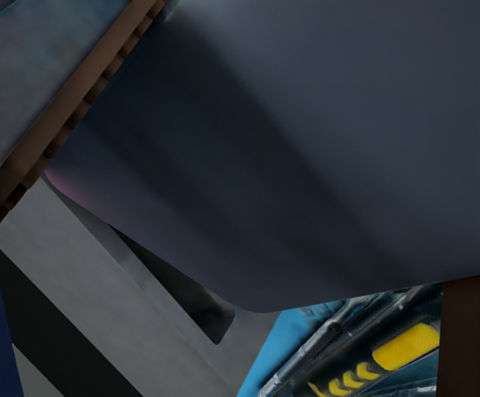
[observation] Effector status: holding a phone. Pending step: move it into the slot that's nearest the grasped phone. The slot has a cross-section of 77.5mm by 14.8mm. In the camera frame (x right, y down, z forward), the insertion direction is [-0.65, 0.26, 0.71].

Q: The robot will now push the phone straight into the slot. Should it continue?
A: No. Tilt the phone's tail end 3.6 degrees toward the bottom of the picture and 11.3 degrees further from the camera, pivoting on its leading end. Twist it 12.1 degrees clockwise, as seen from its tail end. Move the phone 2.9 mm further from the camera. Then push it straight in.
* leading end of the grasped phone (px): [156, 237]
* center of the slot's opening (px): [148, 237]
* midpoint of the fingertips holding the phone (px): [364, 79]
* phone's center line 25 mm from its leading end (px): [197, 215]
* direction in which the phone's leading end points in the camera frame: [-0.48, 0.27, 0.83]
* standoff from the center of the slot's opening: 7.1 mm
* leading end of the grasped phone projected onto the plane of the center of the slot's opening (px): [141, 242]
